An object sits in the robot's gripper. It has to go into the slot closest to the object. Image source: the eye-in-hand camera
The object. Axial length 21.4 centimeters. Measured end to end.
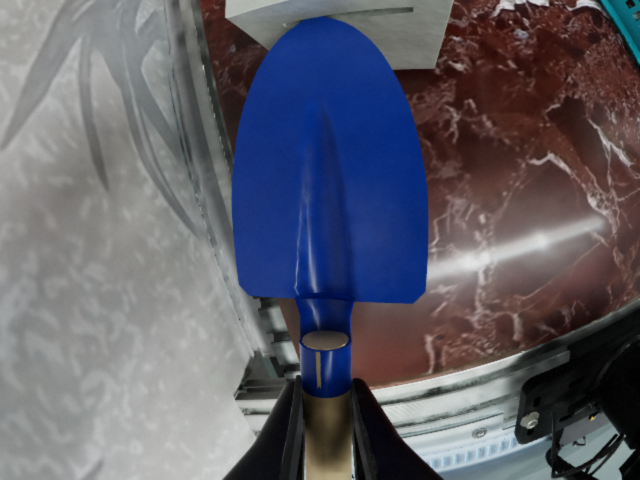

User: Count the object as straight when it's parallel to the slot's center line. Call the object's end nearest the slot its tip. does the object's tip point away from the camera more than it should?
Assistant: yes
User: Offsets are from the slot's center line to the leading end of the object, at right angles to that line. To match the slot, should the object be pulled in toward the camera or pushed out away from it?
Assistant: Pushed out
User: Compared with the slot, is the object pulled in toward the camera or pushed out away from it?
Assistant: Pulled in
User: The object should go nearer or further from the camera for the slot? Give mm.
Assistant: Further, 2 mm.
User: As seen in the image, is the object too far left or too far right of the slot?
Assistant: Too far left
